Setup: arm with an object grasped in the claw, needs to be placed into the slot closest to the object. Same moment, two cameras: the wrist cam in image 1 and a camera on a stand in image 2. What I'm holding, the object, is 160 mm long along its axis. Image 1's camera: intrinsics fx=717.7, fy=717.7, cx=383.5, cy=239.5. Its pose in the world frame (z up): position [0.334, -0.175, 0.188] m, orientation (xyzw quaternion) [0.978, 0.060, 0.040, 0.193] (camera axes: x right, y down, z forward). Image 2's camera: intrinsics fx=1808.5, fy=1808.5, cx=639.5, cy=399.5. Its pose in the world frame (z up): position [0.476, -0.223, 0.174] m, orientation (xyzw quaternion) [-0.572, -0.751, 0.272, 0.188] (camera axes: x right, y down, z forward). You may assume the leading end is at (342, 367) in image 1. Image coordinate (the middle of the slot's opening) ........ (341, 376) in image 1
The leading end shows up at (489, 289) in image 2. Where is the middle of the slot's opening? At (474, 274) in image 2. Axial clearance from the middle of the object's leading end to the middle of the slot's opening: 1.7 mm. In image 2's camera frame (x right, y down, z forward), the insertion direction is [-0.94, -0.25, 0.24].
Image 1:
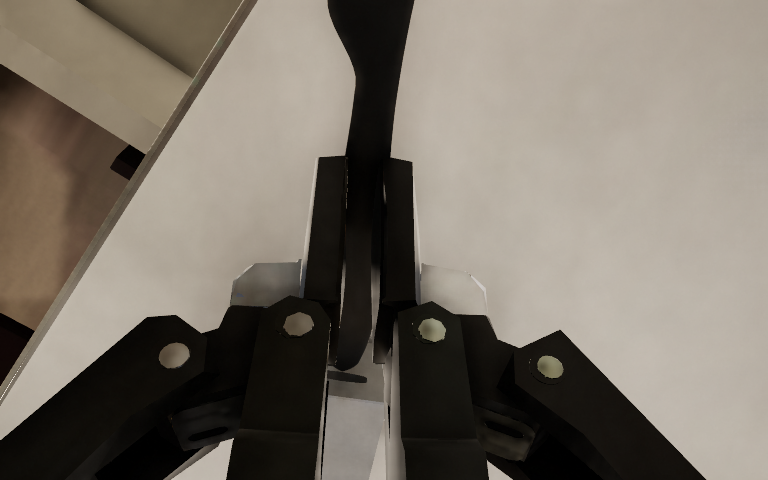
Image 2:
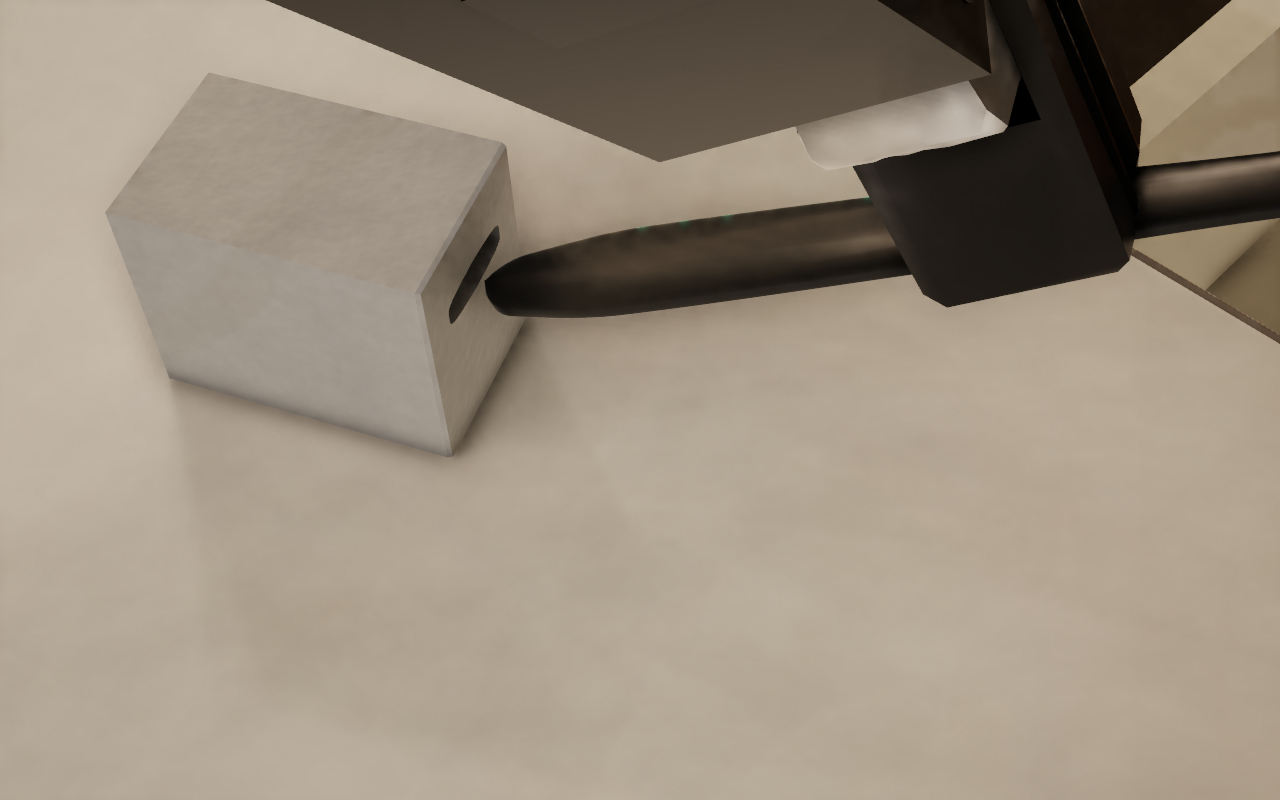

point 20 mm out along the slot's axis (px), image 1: (355, 312)
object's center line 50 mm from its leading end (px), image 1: (356, 239)
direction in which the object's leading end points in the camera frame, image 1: [-0.10, 0.70, 0.70]
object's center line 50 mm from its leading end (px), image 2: (899, 231)
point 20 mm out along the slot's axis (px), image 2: (637, 315)
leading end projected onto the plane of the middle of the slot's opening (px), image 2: (476, 286)
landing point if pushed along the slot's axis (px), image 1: (341, 372)
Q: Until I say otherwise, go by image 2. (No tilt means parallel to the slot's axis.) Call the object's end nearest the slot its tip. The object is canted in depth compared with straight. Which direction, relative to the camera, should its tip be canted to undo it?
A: Toward the camera
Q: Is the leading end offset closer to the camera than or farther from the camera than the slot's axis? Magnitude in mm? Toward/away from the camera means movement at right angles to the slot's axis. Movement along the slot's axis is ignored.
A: farther, 1.4 mm
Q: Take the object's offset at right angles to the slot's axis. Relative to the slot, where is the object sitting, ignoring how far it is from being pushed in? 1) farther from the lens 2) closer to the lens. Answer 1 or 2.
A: 1
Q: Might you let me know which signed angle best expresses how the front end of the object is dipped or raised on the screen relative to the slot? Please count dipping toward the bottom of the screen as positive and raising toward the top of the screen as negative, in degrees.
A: +19°
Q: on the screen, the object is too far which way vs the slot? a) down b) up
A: a
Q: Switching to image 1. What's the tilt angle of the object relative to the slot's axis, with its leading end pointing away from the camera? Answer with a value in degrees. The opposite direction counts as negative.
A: +23
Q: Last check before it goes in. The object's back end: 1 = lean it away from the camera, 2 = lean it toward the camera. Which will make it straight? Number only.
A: 1
